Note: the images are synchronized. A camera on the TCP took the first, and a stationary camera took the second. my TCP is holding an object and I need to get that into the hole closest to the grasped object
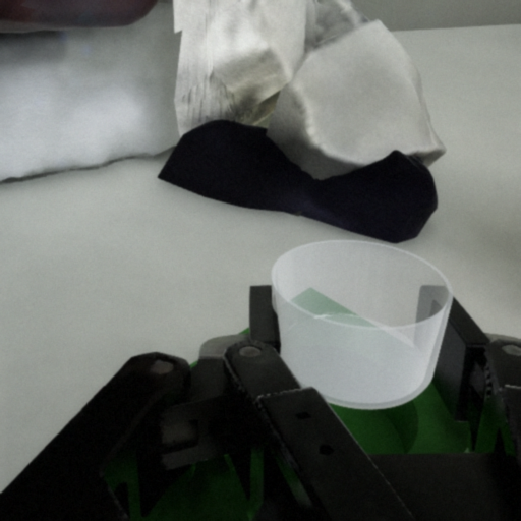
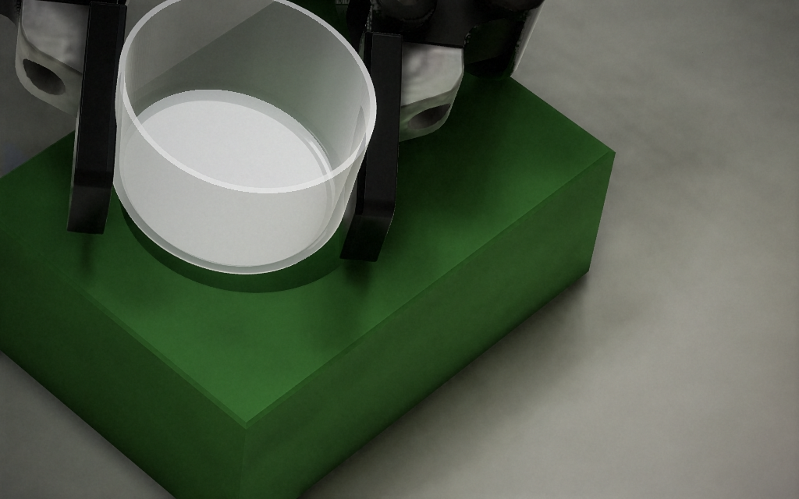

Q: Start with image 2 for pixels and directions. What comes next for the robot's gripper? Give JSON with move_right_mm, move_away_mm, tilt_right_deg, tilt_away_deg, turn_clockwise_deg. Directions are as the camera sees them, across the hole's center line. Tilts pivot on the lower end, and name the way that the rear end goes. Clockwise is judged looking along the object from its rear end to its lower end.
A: {"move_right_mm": 3.2, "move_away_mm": 6.2, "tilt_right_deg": -5, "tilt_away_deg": 5, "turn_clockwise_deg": 0}
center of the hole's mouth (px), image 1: [335, 401]
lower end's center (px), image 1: [350, 359]
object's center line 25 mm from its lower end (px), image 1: [359, 284]
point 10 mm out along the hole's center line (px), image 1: [341, 376]
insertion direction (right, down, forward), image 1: [-0.09, 0.82, 0.56]
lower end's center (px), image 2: [226, 183]
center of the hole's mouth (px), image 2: [242, 199]
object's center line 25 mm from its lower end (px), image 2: [246, 96]
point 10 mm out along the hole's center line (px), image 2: [245, 162]
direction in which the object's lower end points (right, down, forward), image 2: [-0.18, 0.59, 0.79]
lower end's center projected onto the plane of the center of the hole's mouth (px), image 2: [222, 222]
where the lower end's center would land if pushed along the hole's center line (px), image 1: [344, 386]
